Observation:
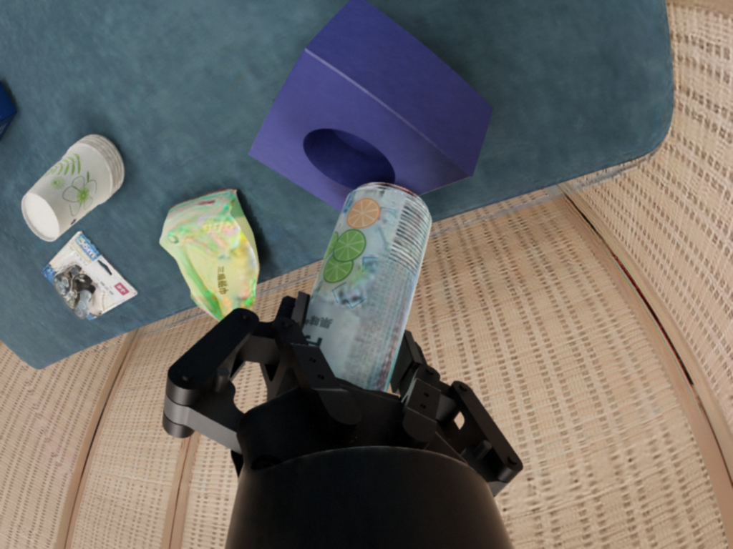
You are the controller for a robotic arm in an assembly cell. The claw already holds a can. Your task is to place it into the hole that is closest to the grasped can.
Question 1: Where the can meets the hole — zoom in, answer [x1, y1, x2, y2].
[120, 50, 500, 430]
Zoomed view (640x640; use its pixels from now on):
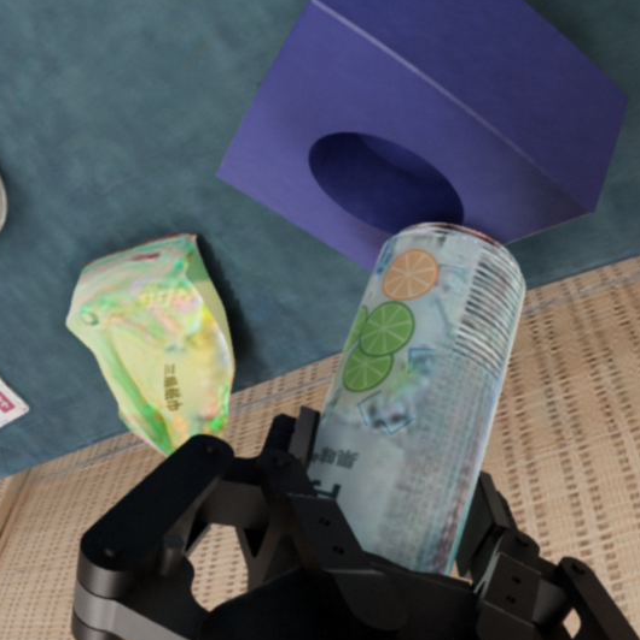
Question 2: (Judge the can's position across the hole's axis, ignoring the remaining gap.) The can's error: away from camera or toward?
Away from the camera.
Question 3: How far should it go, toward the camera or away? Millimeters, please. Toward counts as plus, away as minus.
+19.0 mm
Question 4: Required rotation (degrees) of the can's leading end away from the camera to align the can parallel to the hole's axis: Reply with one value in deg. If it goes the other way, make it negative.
-6
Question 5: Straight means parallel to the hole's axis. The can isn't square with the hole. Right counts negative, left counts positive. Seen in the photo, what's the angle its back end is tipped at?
-5°
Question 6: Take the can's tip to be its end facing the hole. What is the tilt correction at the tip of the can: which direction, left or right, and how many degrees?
Right, 5°
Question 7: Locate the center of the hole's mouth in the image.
(384, 190)
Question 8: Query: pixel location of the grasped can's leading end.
(456, 262)
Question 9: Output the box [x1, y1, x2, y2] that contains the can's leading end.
[392, 220, 521, 298]
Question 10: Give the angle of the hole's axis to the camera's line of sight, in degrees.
60
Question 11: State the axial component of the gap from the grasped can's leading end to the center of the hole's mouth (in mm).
3.8
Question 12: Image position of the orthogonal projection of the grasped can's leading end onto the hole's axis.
(379, 198)
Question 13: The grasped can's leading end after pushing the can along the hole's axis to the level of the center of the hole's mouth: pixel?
(459, 254)
